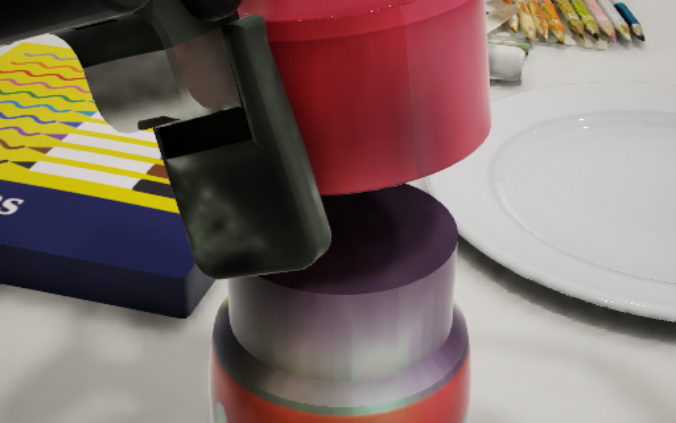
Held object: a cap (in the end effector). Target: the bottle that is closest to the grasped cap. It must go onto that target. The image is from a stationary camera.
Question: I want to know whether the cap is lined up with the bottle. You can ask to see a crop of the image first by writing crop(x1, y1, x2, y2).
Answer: crop(80, 0, 500, 420)
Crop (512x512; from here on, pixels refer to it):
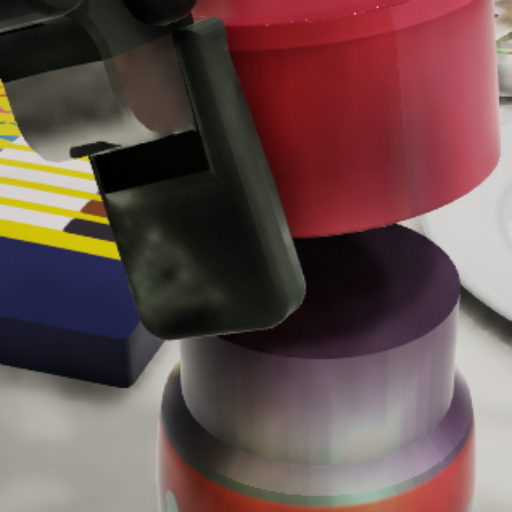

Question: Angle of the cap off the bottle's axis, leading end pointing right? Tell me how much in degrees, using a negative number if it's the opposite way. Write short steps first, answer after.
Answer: Leading end at (319, 162)
20 mm back along its center line: (303, 23)
If it were straight, that would be at (321, 26)
The difference has a component of 18.2 px left
At about 7.49 px/mm, that's 18.2 / 7.49 = 2.4 mm
Its top leans asin(2.4 / 20) = 7° that way, so its leading end points right
Answer: 7

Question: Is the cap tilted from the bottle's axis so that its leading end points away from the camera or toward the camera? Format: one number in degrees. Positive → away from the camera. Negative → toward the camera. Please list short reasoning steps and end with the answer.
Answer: If it were straight, the cap would be seen about 64° from end-on
It's seen about 69° from end-on
Its top leans 69 - 64 = 5° away from the camera, so its leading end points toward the camera
Answer: -5

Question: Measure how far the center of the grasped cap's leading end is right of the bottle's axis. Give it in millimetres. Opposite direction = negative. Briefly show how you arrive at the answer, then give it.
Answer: Leading end at (319, 162), bottle at (318, 276)
Gap along the axis ≈ 18.5 mm
Pushed straight on, it lands at (318, 276)
Its miss has a component of 0.6 px left
Scale that way ≈ 6.81 px/mm
Offset = 0.6 / 6.81 = 0.1 mm
Answer: -0.1

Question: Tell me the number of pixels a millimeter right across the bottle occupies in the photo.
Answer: 6.8

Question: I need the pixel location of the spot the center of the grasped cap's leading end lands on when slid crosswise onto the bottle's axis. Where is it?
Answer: (320, 162)

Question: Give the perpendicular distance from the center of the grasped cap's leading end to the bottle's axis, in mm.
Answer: 0.1 mm
